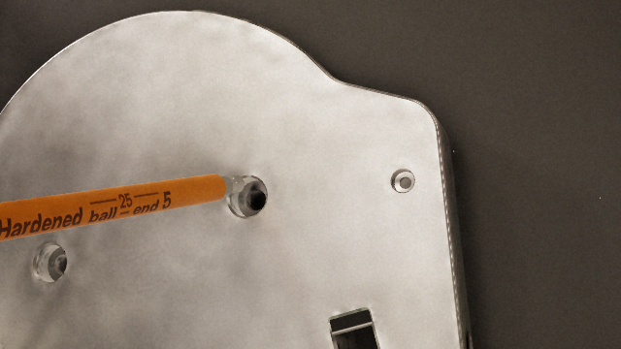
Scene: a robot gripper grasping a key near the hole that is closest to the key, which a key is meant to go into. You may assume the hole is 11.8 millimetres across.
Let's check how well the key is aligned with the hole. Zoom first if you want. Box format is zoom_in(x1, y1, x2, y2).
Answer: zoom_in(170, 110, 280, 220)
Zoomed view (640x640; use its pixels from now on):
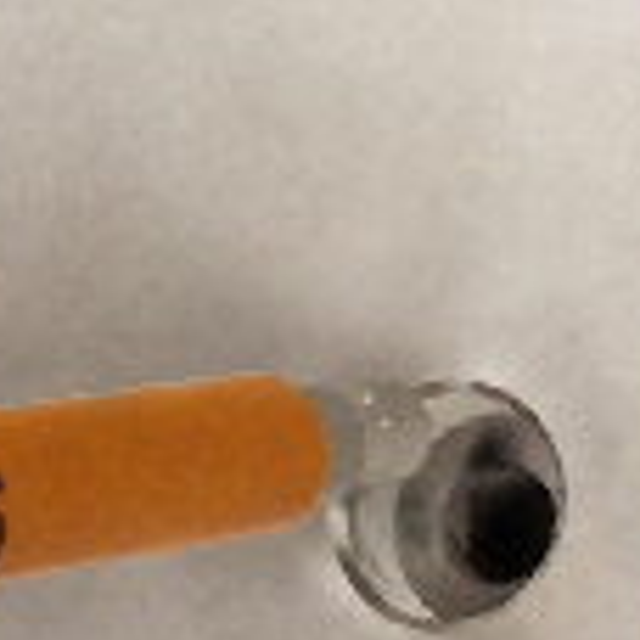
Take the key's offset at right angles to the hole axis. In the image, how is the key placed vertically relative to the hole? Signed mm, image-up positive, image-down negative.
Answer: +2.9 mm
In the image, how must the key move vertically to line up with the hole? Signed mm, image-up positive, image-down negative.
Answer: -2.9 mm
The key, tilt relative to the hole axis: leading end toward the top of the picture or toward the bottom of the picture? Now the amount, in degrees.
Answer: up, 17°
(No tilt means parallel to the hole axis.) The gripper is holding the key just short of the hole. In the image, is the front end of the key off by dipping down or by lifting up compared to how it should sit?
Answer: up
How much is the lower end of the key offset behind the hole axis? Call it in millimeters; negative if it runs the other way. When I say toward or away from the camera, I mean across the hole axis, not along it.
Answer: 2.3
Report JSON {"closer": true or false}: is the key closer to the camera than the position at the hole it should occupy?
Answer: {"closer": false}
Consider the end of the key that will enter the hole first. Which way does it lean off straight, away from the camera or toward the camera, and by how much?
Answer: Toward the camera, 6°
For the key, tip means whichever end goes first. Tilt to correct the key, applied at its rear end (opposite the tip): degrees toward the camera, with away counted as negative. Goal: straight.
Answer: 6°
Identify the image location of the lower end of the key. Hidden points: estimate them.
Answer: x=401, y=428
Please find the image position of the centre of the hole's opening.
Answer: x=447, y=505
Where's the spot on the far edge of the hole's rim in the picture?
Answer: x=348, y=468
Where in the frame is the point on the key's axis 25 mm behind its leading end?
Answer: x=81, y=478
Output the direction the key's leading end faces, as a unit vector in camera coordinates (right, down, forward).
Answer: [0.50, -0.08, 0.86]
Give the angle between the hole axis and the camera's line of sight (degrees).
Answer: 25°
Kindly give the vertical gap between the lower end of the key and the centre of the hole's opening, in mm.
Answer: 3.3 mm
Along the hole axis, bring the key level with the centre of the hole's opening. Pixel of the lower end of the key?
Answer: x=428, y=439
